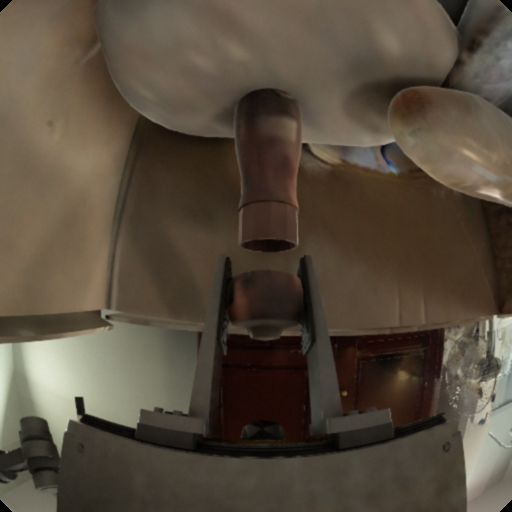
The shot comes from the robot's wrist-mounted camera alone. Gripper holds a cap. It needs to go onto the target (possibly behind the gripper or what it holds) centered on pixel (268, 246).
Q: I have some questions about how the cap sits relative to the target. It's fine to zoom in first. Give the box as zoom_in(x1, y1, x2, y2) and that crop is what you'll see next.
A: zoom_in(180, 210, 350, 380)
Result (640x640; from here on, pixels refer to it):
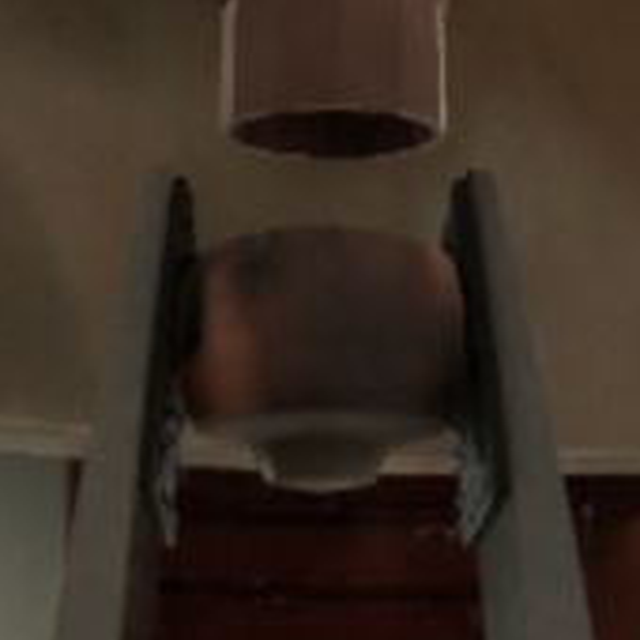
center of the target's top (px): (333, 136)
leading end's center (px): (321, 275)
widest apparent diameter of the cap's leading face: 264 px
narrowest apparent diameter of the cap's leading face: 88 px
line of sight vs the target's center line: 76°
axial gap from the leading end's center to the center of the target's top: 21.4 mm
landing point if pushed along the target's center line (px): (323, 133)
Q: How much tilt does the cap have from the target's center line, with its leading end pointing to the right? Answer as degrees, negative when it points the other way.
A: 0
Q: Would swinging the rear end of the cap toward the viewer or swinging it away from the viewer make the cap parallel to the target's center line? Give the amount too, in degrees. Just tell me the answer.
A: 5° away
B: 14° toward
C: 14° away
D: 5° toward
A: C
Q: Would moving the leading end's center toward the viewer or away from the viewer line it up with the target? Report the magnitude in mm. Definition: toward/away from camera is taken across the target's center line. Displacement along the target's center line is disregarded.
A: Unclear from this view: probably between 6.0 mm toward and 5.0 mm away. A closer look or another angle would help.
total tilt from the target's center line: 14°
